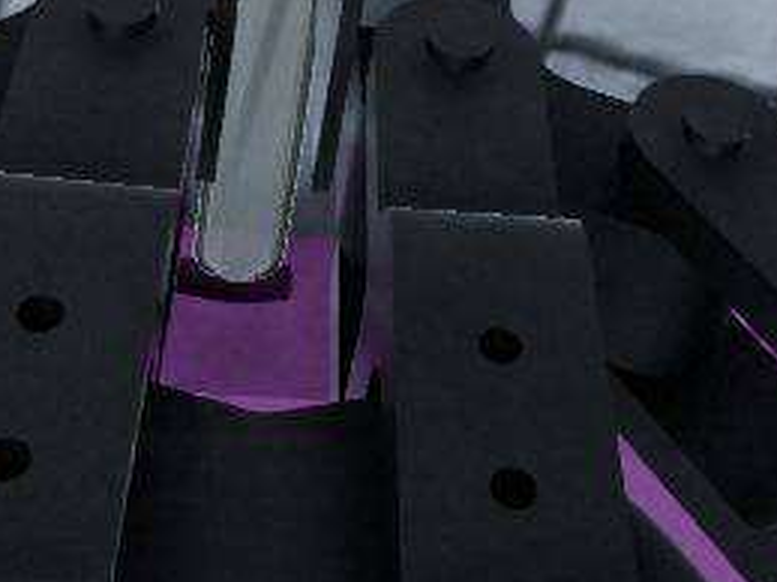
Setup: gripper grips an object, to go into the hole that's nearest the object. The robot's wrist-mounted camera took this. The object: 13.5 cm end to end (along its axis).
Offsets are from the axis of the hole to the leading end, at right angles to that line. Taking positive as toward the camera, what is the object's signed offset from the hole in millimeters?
+2 mm

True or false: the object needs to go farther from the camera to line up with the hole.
True

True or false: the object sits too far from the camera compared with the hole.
False
